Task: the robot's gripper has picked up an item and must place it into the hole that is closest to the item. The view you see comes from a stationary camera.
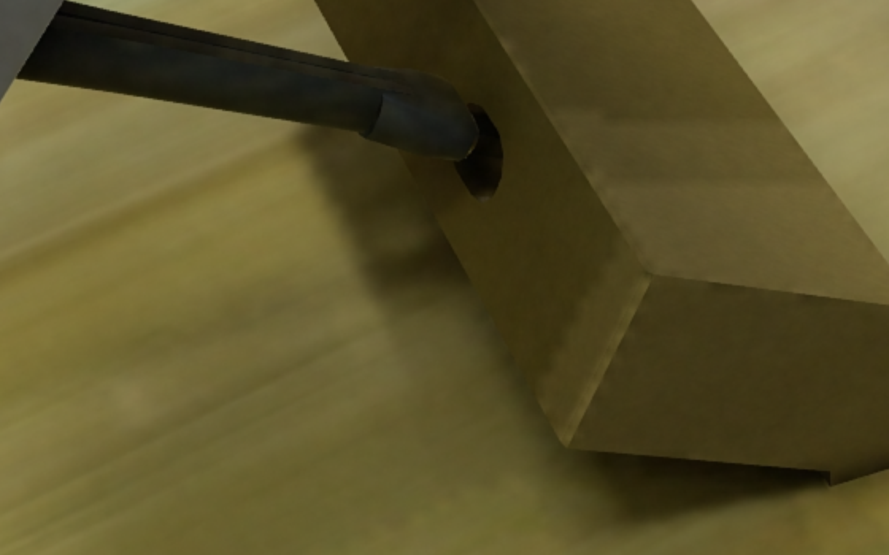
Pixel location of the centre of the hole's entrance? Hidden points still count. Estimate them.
(476, 150)
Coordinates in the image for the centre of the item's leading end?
(462, 120)
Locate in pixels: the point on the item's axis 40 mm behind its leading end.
(147, 63)
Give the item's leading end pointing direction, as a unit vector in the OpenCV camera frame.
[0.84, 0.10, 0.54]
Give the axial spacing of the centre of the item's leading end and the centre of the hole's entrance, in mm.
3 mm
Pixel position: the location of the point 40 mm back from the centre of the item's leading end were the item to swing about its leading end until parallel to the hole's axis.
(145, 69)
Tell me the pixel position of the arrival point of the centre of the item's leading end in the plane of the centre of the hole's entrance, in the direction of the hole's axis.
(483, 124)
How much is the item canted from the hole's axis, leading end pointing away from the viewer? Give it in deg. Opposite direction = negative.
1
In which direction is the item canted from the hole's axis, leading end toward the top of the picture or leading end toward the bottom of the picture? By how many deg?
down, 1°
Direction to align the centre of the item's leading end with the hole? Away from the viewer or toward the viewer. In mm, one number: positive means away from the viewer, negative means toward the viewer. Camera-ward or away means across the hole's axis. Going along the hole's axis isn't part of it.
1
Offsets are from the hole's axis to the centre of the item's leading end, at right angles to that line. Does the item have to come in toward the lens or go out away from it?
out
